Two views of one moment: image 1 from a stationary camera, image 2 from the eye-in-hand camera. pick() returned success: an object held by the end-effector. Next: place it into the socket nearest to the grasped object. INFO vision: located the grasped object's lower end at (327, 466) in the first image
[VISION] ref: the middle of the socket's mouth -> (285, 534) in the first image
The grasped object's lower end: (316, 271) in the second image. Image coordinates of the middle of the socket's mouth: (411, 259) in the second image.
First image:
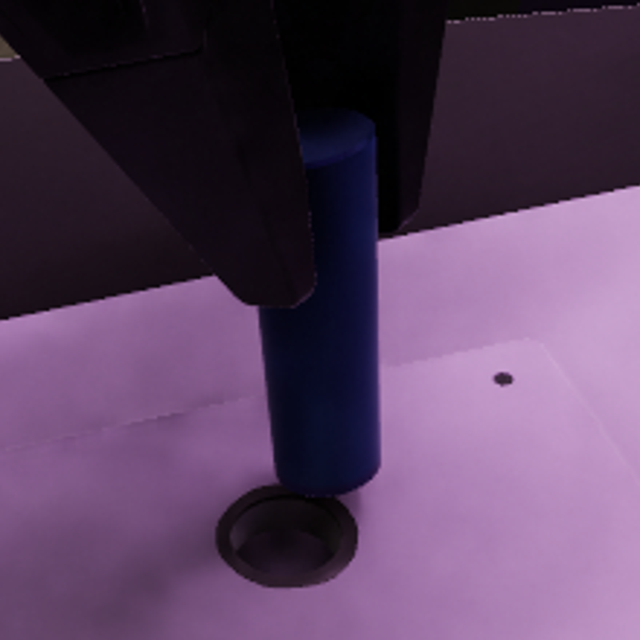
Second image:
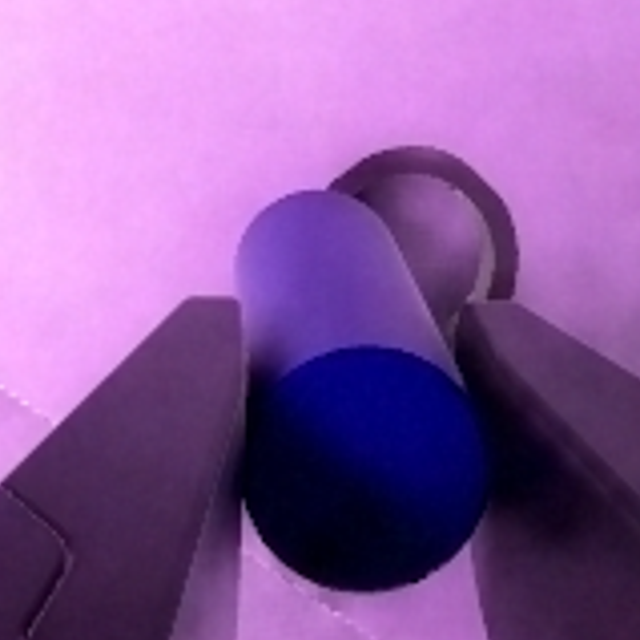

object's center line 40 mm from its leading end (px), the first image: (311, 212)
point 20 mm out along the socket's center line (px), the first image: (291, 435)
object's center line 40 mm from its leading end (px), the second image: (354, 420)
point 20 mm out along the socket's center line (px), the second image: (442, 280)
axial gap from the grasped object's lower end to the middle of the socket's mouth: 6.6 mm
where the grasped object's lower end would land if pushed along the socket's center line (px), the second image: (311, 264)
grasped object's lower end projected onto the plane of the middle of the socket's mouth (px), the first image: (324, 496)
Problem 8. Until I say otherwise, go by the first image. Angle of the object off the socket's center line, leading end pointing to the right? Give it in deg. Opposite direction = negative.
7
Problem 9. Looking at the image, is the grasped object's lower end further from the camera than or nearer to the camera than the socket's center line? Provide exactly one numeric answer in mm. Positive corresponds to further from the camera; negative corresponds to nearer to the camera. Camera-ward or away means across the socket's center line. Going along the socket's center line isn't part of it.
8.4
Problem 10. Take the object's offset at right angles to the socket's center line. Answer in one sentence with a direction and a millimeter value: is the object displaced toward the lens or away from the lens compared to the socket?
It is displaced 8.4 mm away from the lens.
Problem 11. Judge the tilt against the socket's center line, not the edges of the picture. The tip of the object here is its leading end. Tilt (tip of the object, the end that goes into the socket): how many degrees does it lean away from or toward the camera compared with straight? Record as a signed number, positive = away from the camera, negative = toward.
-6°
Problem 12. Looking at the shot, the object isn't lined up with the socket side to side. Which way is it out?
Right
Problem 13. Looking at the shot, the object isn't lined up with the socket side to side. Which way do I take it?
Left
